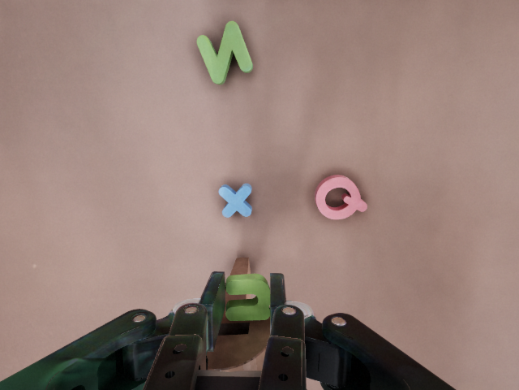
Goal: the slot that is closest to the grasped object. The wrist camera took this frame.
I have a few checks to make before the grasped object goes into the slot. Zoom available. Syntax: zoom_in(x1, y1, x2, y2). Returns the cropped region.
zoom_in(160, 200, 330, 370)
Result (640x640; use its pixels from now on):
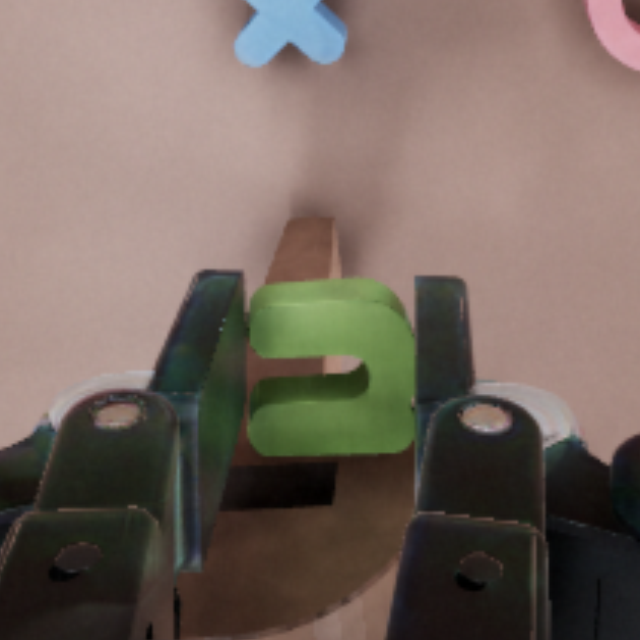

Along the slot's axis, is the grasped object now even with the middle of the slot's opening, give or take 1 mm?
no

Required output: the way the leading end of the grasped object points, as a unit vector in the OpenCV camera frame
[0.04, 0.99, 0.12]

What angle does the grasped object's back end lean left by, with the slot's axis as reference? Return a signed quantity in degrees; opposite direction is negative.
-5

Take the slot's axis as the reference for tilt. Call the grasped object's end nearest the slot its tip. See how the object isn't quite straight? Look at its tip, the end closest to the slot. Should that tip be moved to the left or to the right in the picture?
Right

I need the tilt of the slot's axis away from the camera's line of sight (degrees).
51

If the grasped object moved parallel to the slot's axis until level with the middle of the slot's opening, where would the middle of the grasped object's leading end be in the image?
(340, 476)

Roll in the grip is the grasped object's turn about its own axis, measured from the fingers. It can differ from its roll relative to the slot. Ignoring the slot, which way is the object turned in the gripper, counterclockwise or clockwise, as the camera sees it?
It's turned counterclockwise in the gripper.

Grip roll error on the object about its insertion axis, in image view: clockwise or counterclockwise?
counterclockwise

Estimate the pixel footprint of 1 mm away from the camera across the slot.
4.7

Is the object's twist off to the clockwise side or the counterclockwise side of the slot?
counterclockwise

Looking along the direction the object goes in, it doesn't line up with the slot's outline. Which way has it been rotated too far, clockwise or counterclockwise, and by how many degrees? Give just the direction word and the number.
counterclockwise 9

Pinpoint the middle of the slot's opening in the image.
(250, 487)

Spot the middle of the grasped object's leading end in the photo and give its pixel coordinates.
(336, 443)

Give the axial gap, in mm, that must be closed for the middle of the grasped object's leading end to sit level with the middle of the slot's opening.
6 mm

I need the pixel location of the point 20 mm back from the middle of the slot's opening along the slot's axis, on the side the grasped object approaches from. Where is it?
(232, 368)

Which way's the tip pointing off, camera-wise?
Toward the camera.
